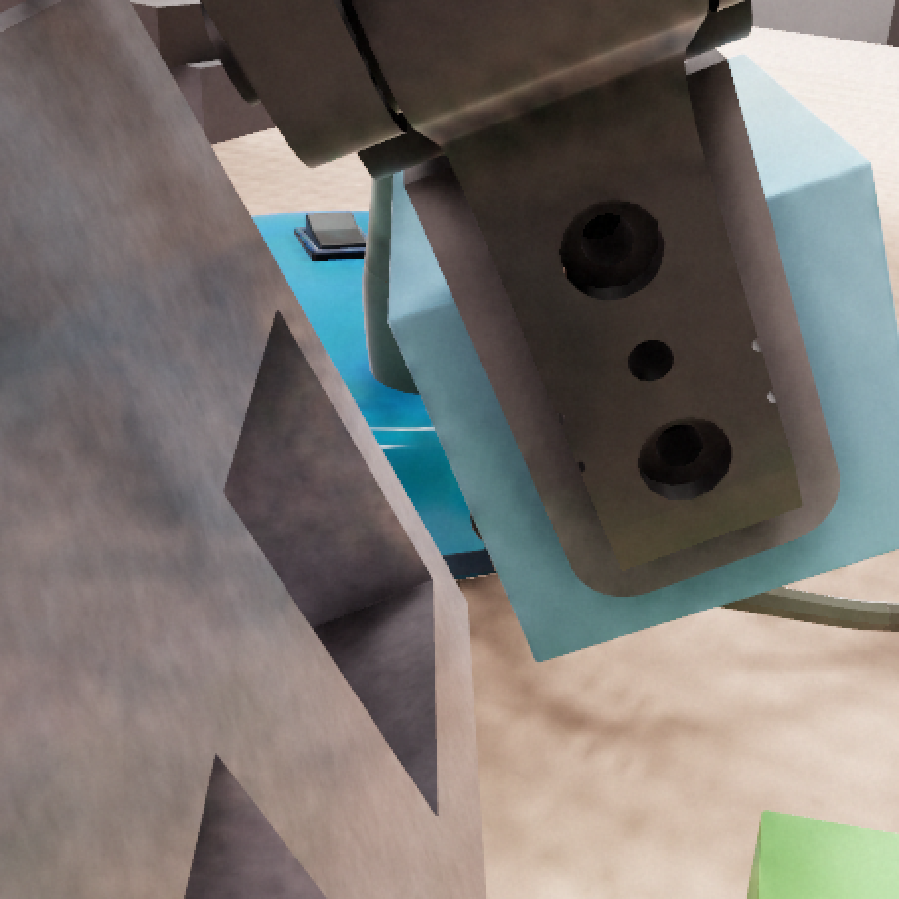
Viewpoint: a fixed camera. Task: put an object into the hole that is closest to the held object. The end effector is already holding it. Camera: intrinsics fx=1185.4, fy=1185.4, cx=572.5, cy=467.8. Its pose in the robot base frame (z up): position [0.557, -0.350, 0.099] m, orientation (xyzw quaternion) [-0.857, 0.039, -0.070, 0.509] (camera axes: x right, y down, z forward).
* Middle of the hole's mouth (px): [351, 546]
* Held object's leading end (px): [460, 405]
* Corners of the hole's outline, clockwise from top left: [276, 307], [433, 579], [438, 820], [223, 492]
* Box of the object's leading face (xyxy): [386, 171, 536, 666]
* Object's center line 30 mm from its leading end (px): [777, 299]
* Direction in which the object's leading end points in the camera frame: [-0.95, 0.31, 0.06]
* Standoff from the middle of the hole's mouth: 15 mm
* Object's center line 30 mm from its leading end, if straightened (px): [769, 274]
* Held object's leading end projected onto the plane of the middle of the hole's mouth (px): [313, 466]
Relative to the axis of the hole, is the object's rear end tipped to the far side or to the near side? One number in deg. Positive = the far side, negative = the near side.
2
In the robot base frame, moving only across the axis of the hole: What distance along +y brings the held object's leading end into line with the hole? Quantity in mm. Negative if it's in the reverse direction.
-2
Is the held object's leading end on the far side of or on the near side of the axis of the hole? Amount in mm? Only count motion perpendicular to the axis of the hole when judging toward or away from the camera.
Near side, 1 mm
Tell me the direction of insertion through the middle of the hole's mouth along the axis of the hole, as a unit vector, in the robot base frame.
[-0.89, 0.02, -0.45]
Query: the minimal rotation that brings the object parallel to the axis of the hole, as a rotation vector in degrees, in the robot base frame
[0, -4, 0]
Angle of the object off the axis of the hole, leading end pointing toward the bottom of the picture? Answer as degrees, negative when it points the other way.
-4
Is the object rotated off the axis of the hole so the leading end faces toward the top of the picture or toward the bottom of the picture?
Up
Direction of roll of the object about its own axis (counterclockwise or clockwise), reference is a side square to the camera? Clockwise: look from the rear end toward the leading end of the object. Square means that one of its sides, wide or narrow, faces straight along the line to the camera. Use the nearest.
Counterclockwise
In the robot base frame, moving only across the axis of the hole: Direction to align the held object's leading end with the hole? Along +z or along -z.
-z
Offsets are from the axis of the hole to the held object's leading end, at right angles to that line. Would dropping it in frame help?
Yes
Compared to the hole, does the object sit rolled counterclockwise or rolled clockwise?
Counterclockwise
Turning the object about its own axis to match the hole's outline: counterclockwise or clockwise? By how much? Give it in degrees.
Clockwise, 2°
